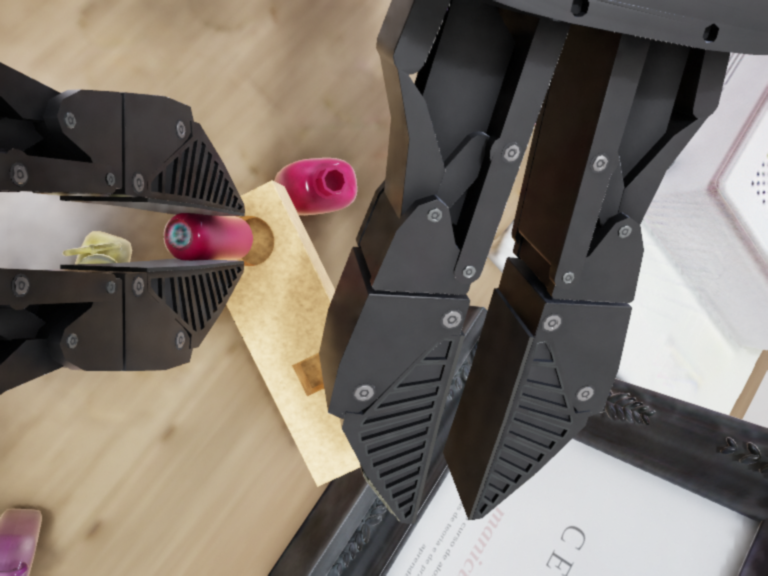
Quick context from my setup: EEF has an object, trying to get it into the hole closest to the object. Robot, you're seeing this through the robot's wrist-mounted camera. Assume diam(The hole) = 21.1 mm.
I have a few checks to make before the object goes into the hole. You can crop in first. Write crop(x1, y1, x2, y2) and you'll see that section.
crop(160, 180, 320, 340)
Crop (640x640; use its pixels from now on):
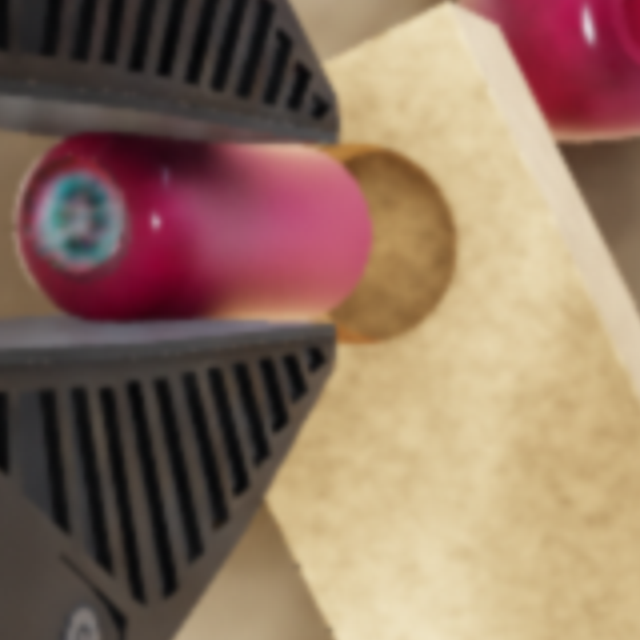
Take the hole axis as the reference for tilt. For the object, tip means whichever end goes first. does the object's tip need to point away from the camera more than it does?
yes
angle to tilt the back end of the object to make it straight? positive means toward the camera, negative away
+13°
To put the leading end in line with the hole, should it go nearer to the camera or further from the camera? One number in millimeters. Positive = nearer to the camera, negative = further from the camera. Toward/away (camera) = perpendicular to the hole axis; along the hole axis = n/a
+5.0
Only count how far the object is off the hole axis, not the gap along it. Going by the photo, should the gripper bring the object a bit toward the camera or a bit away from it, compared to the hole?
A bit toward the camera, 5.0 mm.
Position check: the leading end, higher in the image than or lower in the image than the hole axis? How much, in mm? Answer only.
Higher, 1.0 mm
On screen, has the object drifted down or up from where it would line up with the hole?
Up
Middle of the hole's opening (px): x=357, y=244
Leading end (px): x=295, y=232
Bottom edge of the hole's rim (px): x=356, y=345
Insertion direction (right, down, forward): [0.03, -0.08, 1.00]
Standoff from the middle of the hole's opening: 5.4 mm
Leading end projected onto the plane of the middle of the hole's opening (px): x=310, y=233
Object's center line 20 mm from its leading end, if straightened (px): x=231, y=230
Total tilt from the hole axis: 13°
